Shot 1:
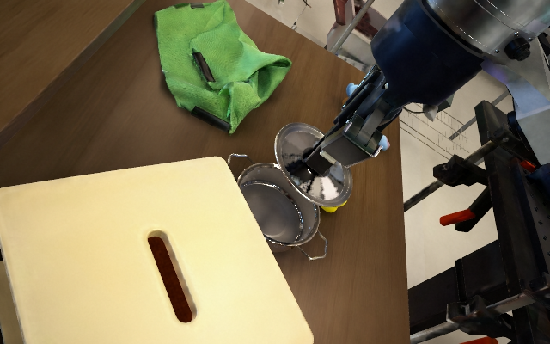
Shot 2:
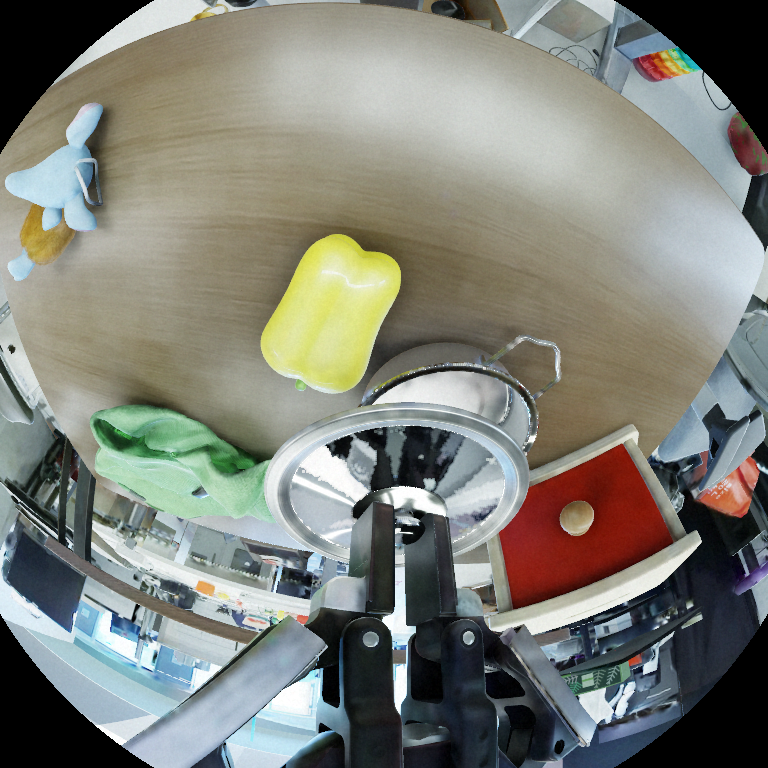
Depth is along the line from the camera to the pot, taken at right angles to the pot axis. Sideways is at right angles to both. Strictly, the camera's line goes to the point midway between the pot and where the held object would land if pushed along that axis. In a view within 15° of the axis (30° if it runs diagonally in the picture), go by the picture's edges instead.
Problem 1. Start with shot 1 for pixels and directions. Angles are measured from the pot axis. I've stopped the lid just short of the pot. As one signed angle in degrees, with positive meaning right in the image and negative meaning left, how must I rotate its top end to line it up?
-6°
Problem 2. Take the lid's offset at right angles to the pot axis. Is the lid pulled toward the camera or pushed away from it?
pushed
